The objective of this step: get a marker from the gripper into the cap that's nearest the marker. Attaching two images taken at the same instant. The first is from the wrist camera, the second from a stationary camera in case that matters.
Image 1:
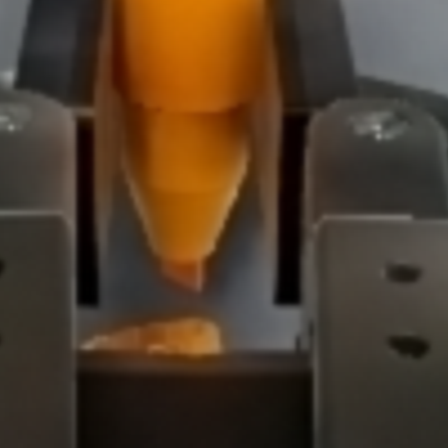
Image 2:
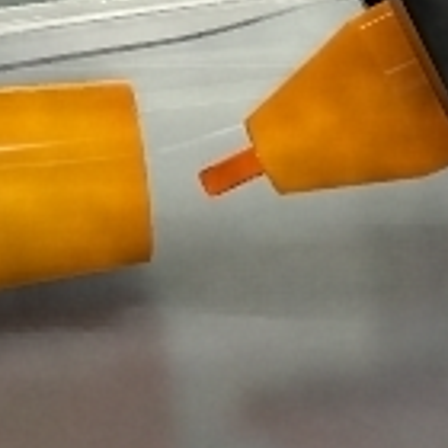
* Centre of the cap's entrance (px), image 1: (148, 336)
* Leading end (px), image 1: (186, 287)
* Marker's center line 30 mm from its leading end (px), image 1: (193, 49)
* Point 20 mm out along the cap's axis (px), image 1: (118, 168)
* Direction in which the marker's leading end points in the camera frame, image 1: [-0.06, 0.89, 0.44]
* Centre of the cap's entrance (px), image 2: (139, 171)
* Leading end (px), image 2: (205, 184)
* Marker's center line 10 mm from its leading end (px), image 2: (317, 131)
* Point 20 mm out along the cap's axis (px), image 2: (363, 143)
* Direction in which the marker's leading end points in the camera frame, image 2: [-0.88, 0.42, 0.21]
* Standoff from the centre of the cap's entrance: 4.9 mm
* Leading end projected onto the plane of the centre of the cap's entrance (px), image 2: (146, 191)
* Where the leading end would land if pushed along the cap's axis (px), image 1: (193, 327)

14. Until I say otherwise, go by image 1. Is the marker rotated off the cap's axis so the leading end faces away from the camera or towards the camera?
Away

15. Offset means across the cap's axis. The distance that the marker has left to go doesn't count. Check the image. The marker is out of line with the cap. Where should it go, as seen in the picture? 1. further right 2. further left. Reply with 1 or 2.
2

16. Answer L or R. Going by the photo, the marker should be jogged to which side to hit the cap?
L

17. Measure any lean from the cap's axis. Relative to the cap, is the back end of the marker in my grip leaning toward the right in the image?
Yes
